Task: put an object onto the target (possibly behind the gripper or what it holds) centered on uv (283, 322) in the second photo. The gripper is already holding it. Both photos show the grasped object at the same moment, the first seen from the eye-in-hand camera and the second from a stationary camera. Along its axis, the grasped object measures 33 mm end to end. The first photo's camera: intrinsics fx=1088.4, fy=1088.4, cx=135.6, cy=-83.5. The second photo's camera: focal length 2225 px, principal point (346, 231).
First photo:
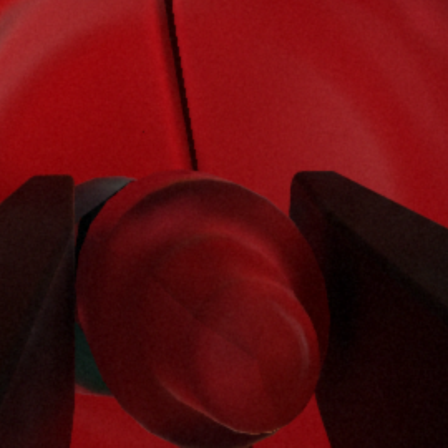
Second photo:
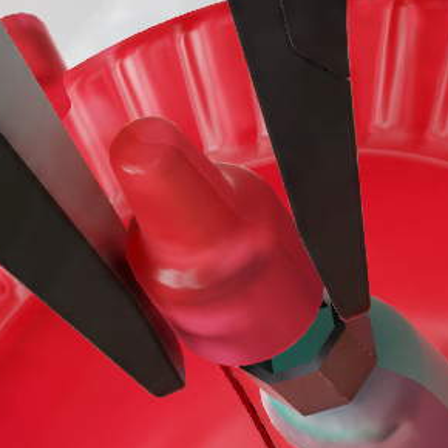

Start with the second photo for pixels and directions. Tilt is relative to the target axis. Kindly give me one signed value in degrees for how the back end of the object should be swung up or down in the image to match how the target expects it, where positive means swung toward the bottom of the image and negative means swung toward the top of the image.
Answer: +13°
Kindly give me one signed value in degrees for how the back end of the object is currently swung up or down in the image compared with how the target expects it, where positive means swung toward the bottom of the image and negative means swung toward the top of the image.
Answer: -13°
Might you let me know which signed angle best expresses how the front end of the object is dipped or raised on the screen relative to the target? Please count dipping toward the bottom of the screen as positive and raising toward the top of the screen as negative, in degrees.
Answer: +13°
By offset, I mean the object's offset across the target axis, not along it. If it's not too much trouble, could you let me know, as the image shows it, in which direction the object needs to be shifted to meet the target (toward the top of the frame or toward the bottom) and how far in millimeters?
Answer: Toward the bottom of the frame, 2 mm
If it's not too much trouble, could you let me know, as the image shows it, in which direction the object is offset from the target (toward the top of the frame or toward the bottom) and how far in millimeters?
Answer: Toward the top of the frame, 2 mm
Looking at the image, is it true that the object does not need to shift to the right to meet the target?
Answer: No
